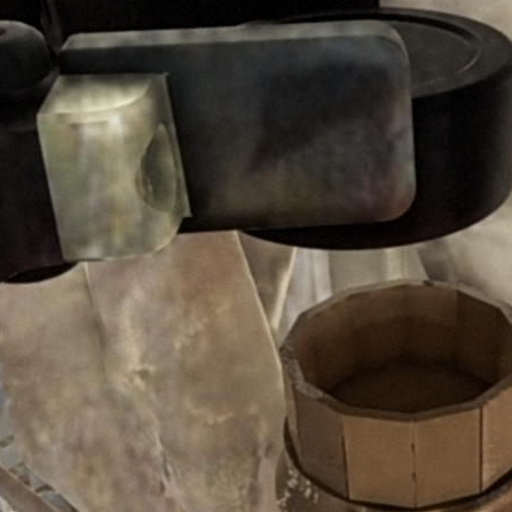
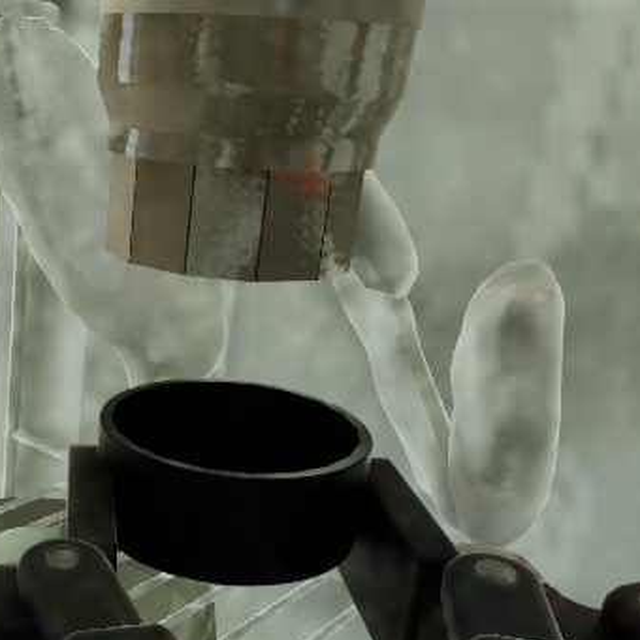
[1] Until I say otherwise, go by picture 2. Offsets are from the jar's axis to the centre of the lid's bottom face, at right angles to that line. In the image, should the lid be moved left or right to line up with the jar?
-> Left
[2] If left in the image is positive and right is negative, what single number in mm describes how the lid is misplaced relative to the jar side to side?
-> -4.4 mm
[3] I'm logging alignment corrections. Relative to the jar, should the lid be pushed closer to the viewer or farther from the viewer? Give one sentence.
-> It should be pushed farther from the viewer.
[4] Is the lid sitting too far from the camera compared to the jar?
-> No
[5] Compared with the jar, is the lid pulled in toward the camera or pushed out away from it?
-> Pulled in
